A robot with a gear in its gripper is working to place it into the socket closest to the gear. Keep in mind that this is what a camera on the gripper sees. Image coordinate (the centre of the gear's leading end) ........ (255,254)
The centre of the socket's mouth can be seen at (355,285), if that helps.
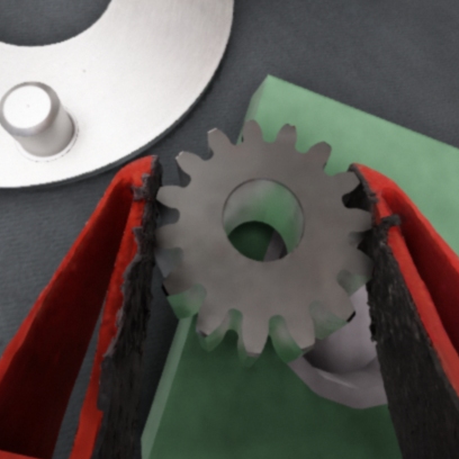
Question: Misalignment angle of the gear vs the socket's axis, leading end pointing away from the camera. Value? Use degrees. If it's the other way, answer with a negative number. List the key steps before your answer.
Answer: Leading end at (255,254)
20 mm back along its center line: (261,227)
If it were straight, that would be at (281,255)
The difference has a component of 19.9 px towards the camera
At about 4.99 px/mm, that's 19.9 / 4.99 = 4.0 mm
Its back end leans asin(4.0 / 20) = 12° that way, so its leading end points away from the camera
Final answer: 12

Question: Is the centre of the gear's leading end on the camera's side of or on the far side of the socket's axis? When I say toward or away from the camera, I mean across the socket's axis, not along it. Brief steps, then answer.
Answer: Leading end at (255,254), socket at (355,285)
Gap along the axis ≈ 11.9 mm
Pushed straight in, it lands at (243,254)
Its miss has a component of 113.4 px towards the camera
Scale that way ≈ 3.68 px/mm
Offset = 113.4 / 3.68 = 30.8 mm
Final answer: camera's side
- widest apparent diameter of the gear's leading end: 199 px
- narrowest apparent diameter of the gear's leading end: 180 px
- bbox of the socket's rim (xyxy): [276, 198, 431, 388]
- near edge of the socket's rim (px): (275,276)
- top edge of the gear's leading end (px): (260,168)
